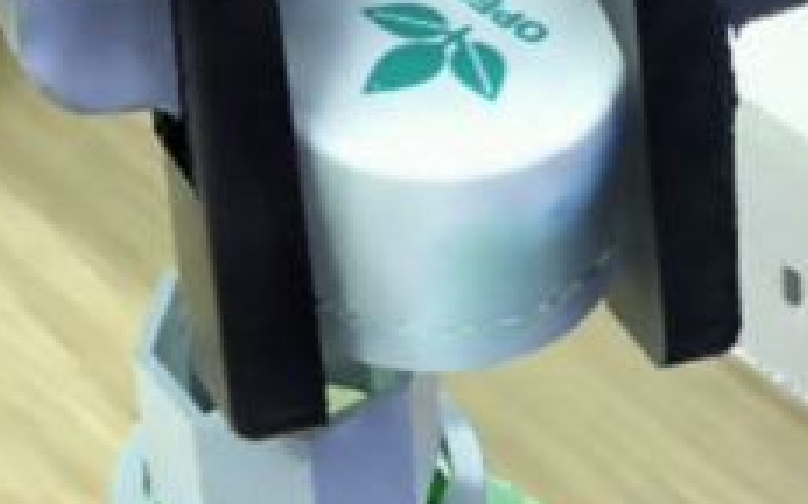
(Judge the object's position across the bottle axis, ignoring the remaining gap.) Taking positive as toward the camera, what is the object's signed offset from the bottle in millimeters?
-1.7 mm
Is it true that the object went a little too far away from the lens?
Yes
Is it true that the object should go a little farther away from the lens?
No
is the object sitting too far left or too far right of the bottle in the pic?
too far right
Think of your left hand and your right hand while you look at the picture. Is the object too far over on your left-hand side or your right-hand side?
It's too far over on the right-hand side.
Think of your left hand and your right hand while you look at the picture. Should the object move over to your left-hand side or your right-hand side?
It should move over to the left-hand side.
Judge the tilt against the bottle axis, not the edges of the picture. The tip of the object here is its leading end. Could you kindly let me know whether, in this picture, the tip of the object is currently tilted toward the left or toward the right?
The tip is tilted toward the left.
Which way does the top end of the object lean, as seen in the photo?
Right
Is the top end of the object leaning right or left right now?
Right
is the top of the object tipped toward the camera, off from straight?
no
